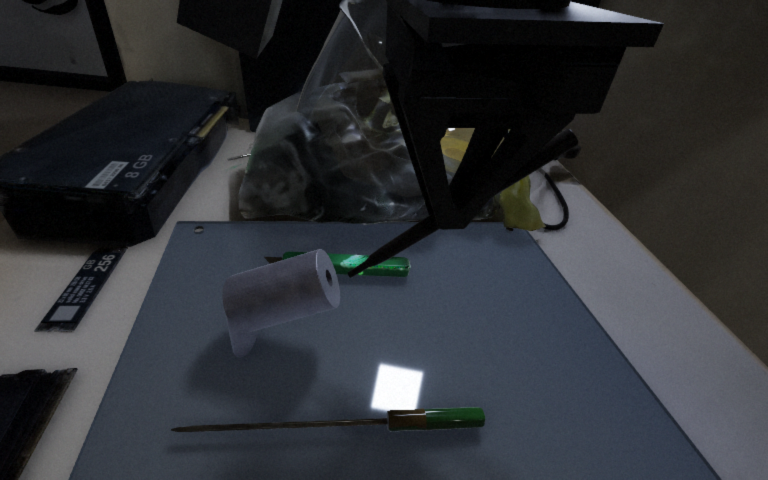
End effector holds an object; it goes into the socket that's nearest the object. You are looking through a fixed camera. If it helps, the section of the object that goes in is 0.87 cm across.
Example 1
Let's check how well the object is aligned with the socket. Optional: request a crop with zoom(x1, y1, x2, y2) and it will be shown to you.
zoom(320, 220, 420, 320)
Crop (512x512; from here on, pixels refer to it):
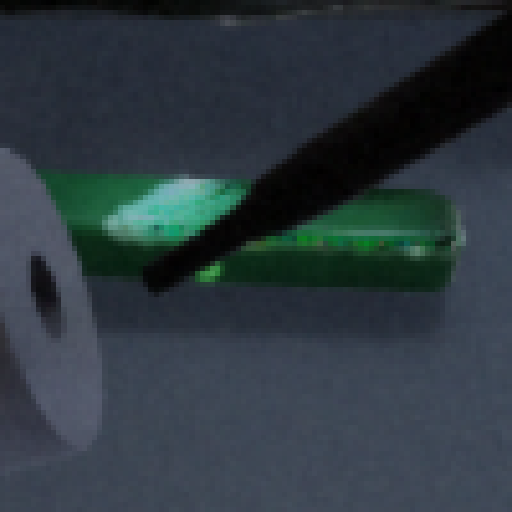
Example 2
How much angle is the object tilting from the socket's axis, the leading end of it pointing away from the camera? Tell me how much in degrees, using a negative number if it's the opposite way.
12
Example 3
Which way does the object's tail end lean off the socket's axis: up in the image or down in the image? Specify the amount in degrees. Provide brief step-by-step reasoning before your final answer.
Leading end at [151, 281]
30 mm back along its center line: [363, 150]
If it were straight, that would be at [400, 210]
The difference has a component of 66.8 px up in the image
At about 8.94 px/mm, that's 66.8 / 8.94 = 7.5 mm
Its tail end leans asin(7.5 / 30) = 14° that way, so its leading end points down in the image
Answer: Up, 14°
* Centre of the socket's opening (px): [47, 297]
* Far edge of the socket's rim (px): [59, 294]
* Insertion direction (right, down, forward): [-0.95, 0.28, 0.12]
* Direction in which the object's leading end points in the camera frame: [-0.81, 0.51, 0.29]
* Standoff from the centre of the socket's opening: 12.8 mm
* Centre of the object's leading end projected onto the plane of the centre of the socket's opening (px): [47, 311]
